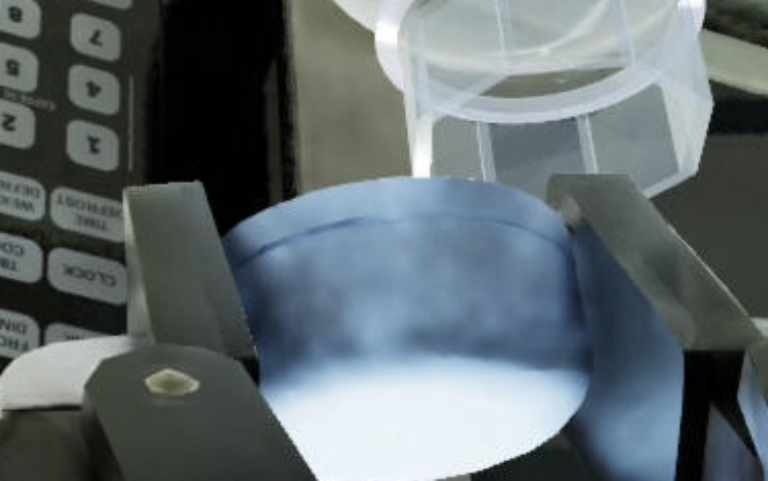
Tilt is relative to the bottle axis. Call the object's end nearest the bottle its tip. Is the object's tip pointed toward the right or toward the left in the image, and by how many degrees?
Toward the left, 3°

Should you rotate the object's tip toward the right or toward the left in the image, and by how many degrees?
Toward the right, 3°

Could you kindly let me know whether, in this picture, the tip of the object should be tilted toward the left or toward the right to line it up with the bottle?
The tip should be tilted toward the right.

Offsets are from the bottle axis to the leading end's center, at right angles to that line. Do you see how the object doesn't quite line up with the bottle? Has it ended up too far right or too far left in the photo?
It's ended up too far left.

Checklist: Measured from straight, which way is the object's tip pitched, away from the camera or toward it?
The tip is pitched 6° toward the camera.

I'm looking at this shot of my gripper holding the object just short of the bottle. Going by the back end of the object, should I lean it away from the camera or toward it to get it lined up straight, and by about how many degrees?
Toward the camera, 6°

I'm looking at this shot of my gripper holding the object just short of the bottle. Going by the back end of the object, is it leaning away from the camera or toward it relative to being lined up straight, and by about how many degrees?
Away from the camera, 6°
